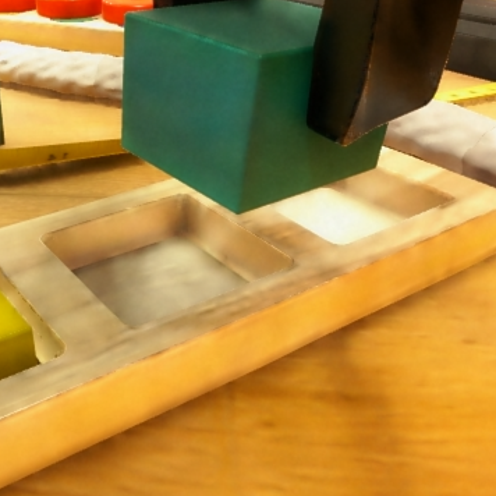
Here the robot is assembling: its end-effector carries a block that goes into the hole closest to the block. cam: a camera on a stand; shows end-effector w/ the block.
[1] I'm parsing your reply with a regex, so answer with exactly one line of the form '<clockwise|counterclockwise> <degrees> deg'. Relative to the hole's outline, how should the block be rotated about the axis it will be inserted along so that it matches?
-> clockwise 3.1 deg

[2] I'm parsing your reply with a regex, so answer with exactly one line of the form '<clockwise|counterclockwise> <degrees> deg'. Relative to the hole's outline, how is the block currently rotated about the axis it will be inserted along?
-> counterclockwise 3.1 deg

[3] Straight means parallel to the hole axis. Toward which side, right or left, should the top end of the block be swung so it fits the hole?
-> left

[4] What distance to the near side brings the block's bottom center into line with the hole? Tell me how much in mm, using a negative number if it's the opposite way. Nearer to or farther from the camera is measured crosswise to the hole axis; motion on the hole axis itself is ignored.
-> -0.6

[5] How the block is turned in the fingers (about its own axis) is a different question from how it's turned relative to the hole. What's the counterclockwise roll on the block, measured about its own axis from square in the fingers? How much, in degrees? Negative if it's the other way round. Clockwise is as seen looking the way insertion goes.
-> 1.4
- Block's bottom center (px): (244, 158)
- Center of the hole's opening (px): (162, 249)
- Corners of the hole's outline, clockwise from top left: (35, 236), (185, 192), (300, 263), (129, 330)
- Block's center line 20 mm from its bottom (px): (261, 44)
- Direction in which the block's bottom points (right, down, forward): [-0.02, 0.83, 0.56]
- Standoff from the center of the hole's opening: 20.6 mm
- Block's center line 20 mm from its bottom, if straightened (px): (256, 44)
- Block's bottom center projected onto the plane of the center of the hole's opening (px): (234, 255)
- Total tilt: 2.3 degrees
